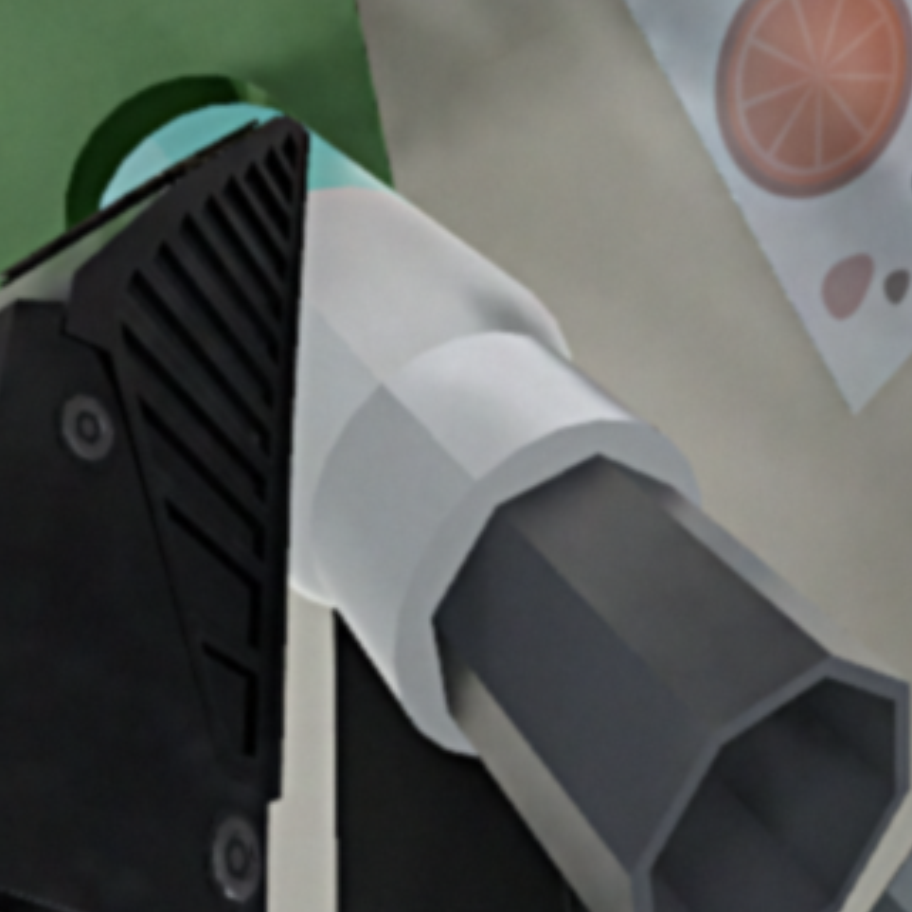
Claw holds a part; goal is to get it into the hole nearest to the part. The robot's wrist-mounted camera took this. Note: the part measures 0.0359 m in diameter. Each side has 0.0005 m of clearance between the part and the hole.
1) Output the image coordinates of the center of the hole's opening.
(197, 203)
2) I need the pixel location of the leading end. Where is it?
(217, 224)
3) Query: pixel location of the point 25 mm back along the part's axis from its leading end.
(290, 303)
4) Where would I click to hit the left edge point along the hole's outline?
(64, 218)
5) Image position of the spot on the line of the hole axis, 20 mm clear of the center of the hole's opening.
(236, 248)
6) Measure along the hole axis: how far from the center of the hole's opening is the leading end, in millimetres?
5.5 mm
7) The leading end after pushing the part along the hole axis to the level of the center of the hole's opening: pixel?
(206, 213)
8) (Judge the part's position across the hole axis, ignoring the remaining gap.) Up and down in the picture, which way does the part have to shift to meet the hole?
Up
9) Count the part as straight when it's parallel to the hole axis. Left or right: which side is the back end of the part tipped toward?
Right
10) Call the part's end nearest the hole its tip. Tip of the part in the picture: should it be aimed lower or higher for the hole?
lower
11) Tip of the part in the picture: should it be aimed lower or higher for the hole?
lower
